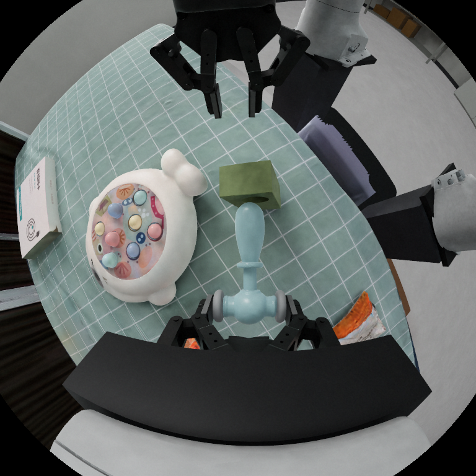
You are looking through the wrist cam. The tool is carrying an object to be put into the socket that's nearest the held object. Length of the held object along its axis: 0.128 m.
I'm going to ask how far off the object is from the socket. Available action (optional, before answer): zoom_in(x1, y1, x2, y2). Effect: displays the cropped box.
zoom_in(190, 140, 330, 280)
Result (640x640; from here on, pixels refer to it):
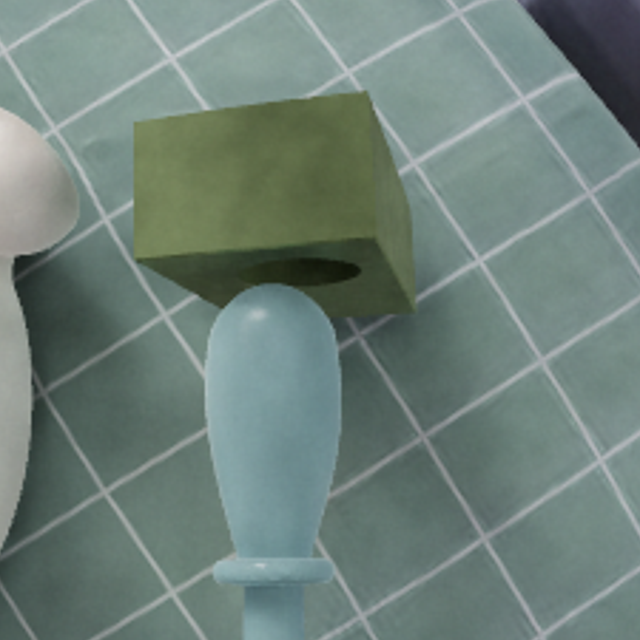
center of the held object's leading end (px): [271, 286]
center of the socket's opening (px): [298, 273]
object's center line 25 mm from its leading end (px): [272, 390]
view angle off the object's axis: 71 degrees
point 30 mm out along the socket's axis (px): [302, 395]
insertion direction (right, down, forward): [-0.02, -1.00, 0.03]
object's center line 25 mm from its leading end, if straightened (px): [274, 392]
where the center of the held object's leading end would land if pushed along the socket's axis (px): [270, 267]
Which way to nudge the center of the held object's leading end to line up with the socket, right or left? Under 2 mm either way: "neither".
right
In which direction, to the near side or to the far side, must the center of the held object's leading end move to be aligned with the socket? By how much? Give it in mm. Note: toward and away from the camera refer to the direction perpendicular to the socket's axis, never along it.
Can't tell exactly from this view: somewhere between 5 mm to the far side and 18 mm to the far side. A closer look or another angle would help.
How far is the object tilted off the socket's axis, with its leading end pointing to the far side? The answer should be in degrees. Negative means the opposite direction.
7
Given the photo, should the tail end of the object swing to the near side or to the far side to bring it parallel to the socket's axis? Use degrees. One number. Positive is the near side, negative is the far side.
-7
